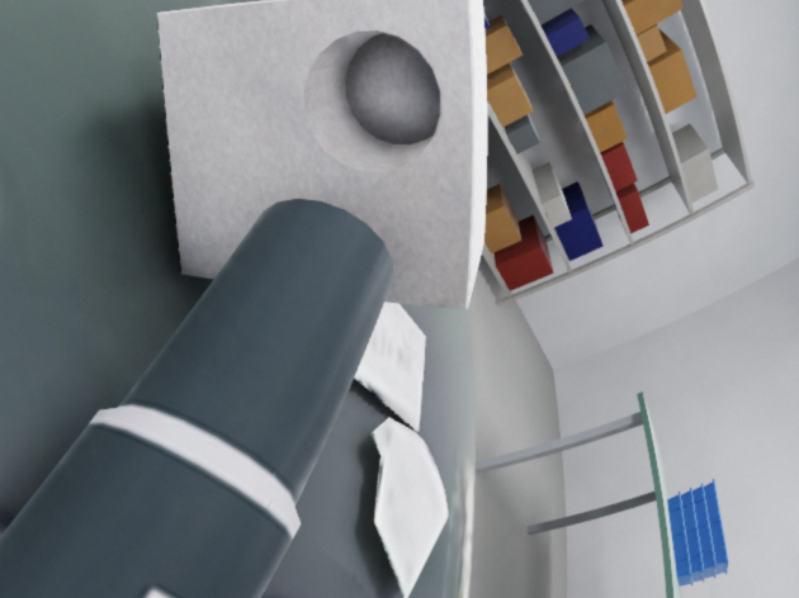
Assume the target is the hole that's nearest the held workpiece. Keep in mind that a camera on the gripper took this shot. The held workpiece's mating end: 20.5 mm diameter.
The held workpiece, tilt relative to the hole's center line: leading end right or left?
Right

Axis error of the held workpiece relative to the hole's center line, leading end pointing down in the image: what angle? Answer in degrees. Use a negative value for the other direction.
-23

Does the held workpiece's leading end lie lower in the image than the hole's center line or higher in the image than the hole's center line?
Lower

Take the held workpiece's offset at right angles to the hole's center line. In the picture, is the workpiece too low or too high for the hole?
It's too low in the picture.
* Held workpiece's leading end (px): [321, 257]
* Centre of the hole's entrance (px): [370, 102]
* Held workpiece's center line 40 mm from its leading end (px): [160, 528]
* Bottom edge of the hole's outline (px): [366, 172]
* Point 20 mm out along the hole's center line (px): [332, 120]
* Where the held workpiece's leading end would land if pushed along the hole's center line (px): [373, 201]
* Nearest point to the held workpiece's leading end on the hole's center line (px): [316, 129]
